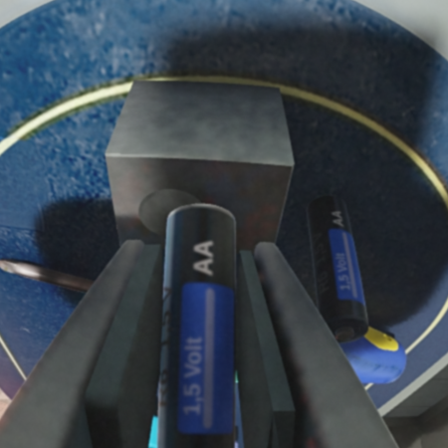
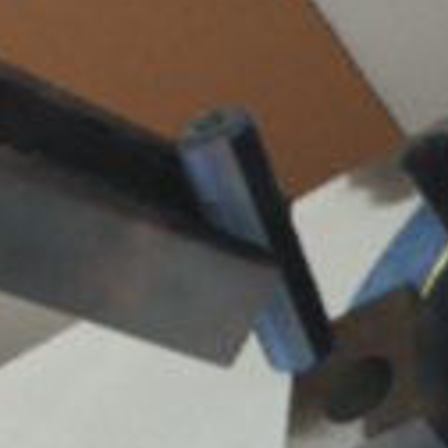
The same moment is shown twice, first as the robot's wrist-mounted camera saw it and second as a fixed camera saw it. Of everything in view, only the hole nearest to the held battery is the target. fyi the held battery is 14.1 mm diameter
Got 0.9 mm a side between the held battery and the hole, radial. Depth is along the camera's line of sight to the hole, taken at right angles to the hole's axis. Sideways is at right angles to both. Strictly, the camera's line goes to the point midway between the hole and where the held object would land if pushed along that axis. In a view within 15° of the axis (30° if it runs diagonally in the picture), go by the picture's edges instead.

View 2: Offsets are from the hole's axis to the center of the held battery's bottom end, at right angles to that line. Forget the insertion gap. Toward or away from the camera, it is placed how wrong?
Too far away from the camera
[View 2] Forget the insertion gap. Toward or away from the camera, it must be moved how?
Toward the camera
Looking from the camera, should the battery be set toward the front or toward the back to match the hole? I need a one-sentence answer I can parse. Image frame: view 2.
It should be set toward the front.
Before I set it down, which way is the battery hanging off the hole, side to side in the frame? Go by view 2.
Left
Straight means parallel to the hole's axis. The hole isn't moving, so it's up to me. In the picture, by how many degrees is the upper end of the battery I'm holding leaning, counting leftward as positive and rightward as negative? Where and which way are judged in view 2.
-16°
